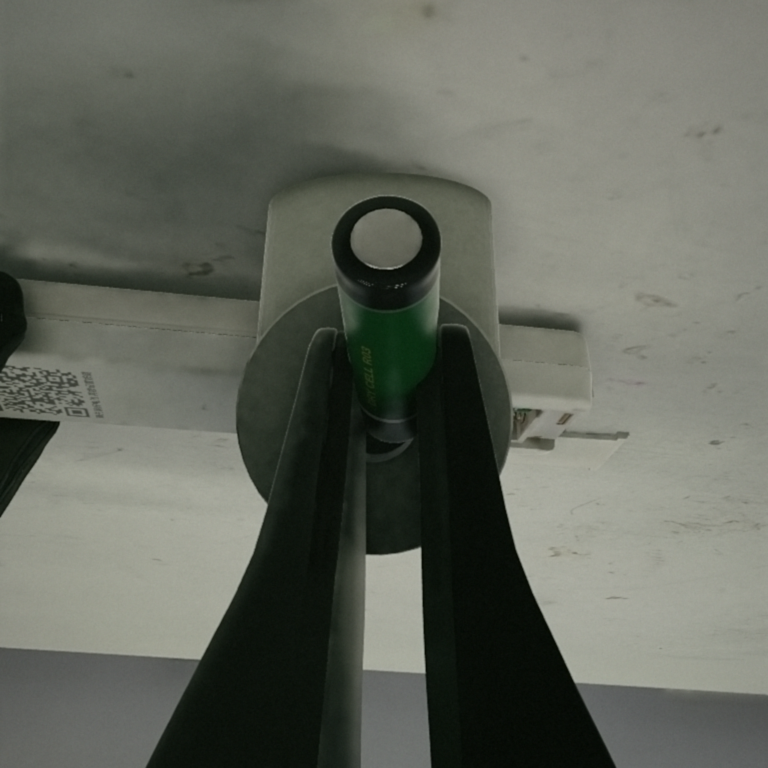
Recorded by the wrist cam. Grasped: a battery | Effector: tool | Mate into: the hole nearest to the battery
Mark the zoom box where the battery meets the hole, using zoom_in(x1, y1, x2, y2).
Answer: zoom_in(230, 240, 570, 580)
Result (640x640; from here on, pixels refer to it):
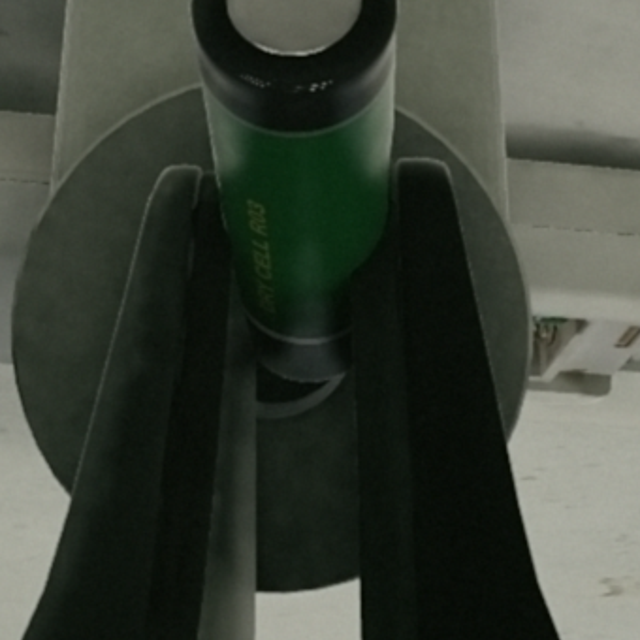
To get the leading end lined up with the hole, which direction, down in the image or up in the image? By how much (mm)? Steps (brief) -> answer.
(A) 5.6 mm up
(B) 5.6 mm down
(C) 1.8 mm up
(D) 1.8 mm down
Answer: Leading end at [311, 325], hole at [270, 334]
Gap along the axis ≈ 16.4 mm
Pushed straight in, it lands at [313, 312]
Its miss has a component of 21.9 px up in the image
Scale that way ≈ 11.94 px/mm
Offset = 21.9 / 11.94 = 1.8 mm
So: D
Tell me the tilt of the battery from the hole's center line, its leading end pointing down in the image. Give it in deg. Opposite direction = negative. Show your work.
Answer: Leading end at [311, 325]
30 mm back along its center line: [301, 131]
If it were straight, that would be at [305, 359]
The difference has a component of 227.5 px up in the image
At about 17.94 px/mm, that's 227.5 / 17.94 = 12.7 mm
Its back end leans asin(12.7 / 30) = 25° that way, so its leading end points down in the image
So: 25
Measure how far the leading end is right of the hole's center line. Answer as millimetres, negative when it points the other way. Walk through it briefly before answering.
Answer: Leading end at [311, 325], hole at [270, 334]
Gap along the axis ≈ 16.4 mm
Pushed straight in, it lands at [313, 312]
Its miss has a component of 42.7 px right
Scale that way ≈ 11.96 px/mm
Offset = 42.7 / 11.96 = 3.6 mm
So: 3.6
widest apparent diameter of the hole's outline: 168 px
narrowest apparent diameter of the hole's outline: 166 px
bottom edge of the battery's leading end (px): [310, 388]
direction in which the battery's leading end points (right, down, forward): [0.03, 0.40, 0.92]
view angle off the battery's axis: 21°
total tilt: 25°
